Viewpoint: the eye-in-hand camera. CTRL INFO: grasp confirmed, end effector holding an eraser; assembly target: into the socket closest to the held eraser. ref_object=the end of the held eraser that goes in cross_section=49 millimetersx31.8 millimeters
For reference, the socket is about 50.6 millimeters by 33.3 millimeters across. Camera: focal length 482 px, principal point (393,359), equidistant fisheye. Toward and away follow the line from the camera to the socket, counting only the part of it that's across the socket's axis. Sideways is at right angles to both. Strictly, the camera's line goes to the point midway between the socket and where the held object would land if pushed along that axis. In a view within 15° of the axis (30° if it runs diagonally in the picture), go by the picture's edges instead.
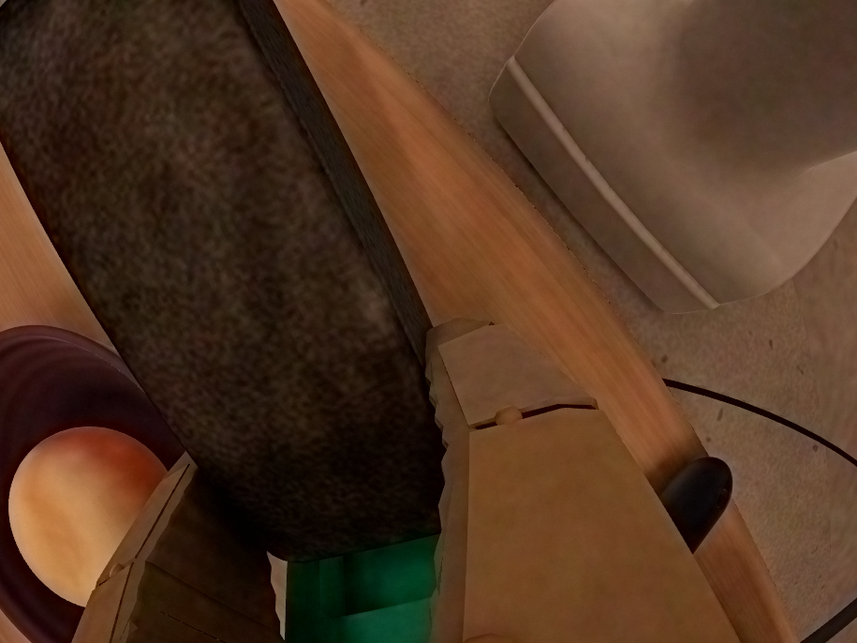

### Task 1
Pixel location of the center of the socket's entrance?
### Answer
(408,544)
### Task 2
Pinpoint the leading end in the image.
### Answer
(382,500)
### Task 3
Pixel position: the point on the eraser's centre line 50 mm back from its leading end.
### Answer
(272,318)
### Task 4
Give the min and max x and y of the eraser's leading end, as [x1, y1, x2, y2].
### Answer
[292, 433, 475, 568]
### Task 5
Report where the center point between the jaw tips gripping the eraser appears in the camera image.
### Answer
(328,405)
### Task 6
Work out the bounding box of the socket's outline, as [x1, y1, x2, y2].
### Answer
[319, 470, 519, 620]
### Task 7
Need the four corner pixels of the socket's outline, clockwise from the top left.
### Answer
(319,517), (487,470), (519,572), (320,620)
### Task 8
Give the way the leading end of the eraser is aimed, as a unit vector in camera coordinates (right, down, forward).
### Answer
[0.40, 0.81, 0.43]
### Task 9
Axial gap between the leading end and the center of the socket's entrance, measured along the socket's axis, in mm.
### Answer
19 mm
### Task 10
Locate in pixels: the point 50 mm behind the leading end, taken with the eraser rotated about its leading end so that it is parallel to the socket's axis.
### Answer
(288,328)
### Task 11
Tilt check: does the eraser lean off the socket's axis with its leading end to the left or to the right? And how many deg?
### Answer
right, 2.3 degrees
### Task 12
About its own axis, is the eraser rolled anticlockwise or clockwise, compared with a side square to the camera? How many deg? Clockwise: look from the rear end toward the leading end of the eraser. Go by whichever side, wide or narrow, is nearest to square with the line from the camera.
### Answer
clockwise, 26.4 degrees
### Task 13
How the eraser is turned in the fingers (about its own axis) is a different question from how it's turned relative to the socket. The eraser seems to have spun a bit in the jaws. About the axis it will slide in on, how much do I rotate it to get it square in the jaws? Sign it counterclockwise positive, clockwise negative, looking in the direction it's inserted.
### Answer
5.9°
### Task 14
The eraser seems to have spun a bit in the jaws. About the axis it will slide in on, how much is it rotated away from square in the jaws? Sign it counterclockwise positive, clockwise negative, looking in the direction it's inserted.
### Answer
-5.9°
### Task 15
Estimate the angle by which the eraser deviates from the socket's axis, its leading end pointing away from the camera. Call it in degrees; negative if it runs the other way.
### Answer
-10.0
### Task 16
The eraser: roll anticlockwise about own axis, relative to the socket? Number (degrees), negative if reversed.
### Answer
-6.2
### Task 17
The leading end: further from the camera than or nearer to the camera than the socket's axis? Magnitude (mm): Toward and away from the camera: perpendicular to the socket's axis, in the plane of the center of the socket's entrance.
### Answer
further, 2 mm
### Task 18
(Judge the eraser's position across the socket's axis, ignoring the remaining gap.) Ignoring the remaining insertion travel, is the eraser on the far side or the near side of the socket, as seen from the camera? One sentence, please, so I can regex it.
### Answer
It is on the far side.
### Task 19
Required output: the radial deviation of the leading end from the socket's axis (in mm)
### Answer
2 mm
